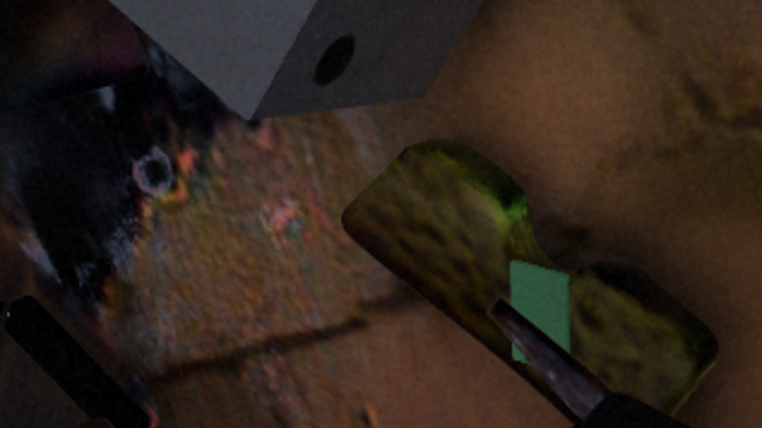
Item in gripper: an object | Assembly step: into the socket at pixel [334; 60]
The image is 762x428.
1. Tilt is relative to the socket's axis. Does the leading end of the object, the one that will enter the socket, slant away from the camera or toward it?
toward
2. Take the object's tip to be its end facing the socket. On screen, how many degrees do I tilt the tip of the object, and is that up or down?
3°, down
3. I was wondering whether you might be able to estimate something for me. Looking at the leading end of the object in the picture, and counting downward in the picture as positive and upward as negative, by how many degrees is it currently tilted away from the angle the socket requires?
-3°
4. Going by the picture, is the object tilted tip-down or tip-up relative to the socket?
tip-up
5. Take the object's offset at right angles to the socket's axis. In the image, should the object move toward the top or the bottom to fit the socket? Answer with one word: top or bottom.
top
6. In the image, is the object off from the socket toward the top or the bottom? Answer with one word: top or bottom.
bottom
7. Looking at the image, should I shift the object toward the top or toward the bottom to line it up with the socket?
Shift it toward the top of the image.
